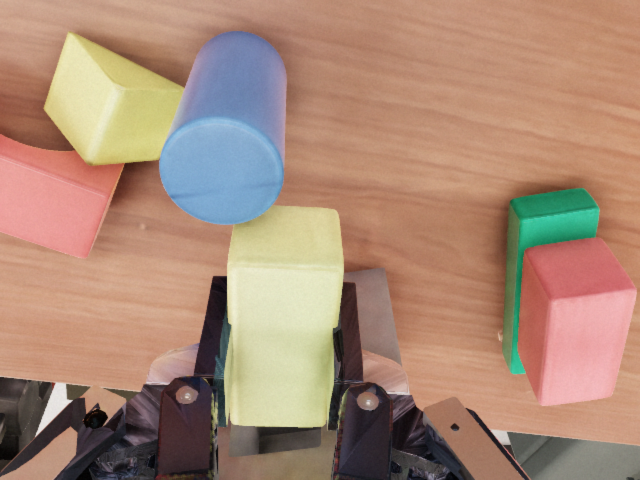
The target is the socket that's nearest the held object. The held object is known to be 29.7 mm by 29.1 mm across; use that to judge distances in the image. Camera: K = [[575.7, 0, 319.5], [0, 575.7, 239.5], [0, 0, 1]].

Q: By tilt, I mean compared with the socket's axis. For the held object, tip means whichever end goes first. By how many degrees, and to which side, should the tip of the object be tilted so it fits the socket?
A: 14° to the right
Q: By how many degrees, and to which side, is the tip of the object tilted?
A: 14° to the left
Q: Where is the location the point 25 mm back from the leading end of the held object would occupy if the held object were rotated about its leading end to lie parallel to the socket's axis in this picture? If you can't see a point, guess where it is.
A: (262, 339)
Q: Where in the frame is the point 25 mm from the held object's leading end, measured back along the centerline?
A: (282, 333)
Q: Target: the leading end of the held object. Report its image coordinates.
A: (279, 390)
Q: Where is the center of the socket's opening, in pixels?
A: (275, 410)
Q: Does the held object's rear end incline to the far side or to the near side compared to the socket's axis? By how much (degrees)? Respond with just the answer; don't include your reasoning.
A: Far side, 1°
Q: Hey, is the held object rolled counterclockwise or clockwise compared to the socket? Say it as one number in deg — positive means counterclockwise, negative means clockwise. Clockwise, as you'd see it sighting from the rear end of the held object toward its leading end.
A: 0
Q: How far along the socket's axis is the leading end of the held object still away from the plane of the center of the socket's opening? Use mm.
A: 9.7 mm
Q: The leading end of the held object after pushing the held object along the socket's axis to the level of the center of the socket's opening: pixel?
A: (285, 408)
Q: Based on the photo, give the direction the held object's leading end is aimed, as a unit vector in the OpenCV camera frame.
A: [-0.07, 0.83, 0.55]
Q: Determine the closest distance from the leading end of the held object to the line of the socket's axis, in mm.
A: 3.4 mm
